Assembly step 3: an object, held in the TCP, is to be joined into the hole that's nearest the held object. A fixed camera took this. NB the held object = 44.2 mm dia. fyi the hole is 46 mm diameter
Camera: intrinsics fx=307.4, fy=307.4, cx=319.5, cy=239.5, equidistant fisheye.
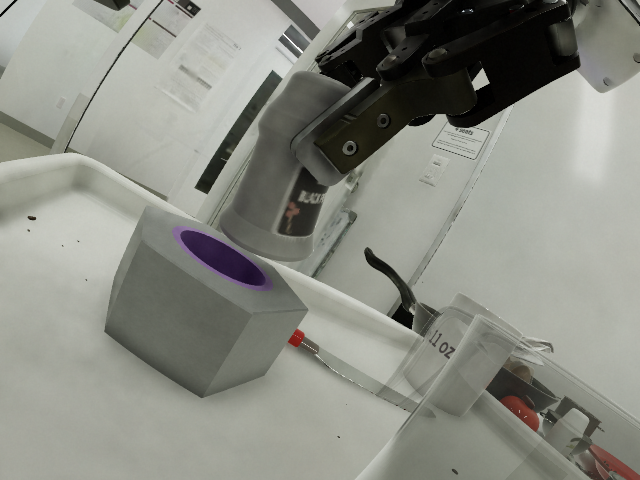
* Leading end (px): x=265, y=234
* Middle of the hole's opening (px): x=223, y=256
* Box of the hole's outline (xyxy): [180, 230, 265, 285]
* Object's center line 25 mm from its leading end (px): x=285, y=183
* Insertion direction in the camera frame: [-0.54, 0.84, 0.06]
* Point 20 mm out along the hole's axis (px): x=245, y=220
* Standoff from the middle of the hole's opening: 19.8 mm
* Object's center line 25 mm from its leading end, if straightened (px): x=295, y=187
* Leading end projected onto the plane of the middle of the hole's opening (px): x=243, y=271
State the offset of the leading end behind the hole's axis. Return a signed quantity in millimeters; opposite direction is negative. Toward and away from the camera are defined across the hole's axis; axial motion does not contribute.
-3.5
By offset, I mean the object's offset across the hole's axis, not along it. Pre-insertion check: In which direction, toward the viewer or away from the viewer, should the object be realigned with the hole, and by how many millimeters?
Away from the viewer, 3.5 mm
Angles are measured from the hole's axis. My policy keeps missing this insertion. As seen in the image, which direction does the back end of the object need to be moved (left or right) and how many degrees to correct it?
Right, 11 degrees
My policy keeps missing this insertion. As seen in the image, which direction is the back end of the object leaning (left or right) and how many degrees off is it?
Left, 11 degrees
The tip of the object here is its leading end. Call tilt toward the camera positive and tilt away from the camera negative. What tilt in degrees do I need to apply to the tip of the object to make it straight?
+16°
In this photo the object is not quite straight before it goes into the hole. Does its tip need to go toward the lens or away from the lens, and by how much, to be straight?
Toward the lens, 16°
